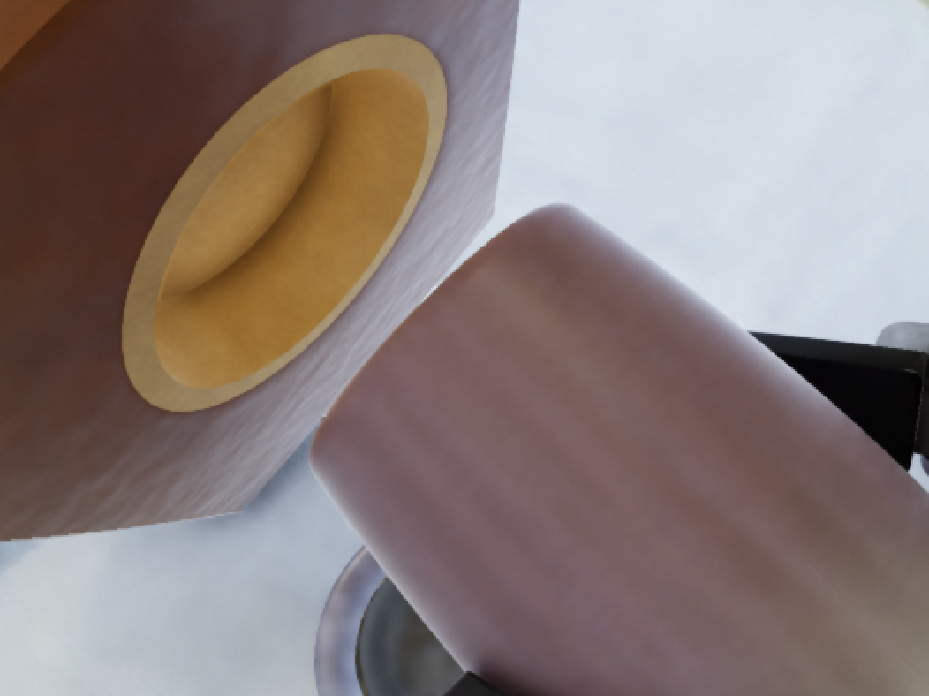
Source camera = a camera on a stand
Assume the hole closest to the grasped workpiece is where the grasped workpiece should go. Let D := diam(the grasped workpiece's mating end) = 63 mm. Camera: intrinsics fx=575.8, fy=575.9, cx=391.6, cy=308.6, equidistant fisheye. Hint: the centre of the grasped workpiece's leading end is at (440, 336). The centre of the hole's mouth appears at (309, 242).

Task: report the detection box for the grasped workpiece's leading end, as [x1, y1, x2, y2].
[302, 195, 562, 461]
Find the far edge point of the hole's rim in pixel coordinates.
(358, 280)
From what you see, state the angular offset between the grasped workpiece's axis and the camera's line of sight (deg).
80
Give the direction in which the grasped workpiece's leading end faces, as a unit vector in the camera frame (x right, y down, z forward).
[-0.69, -0.68, 0.26]
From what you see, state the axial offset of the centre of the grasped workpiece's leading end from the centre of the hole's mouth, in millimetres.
27.0
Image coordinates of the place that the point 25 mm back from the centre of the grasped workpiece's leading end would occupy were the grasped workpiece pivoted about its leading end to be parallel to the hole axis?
(567, 437)
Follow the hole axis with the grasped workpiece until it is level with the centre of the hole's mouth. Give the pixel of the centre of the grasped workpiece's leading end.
(315, 238)
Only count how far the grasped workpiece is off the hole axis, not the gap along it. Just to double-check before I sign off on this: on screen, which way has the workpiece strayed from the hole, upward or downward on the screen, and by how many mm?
Upward, 1.1 mm
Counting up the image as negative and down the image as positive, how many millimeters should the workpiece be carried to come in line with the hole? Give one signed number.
+1.1 mm
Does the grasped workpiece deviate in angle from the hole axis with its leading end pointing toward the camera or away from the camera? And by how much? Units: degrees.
0 degrees
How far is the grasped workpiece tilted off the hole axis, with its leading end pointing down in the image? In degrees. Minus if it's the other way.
-6
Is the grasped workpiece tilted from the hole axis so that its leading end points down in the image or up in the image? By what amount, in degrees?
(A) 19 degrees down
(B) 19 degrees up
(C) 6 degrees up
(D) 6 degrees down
C
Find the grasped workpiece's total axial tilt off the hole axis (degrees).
6
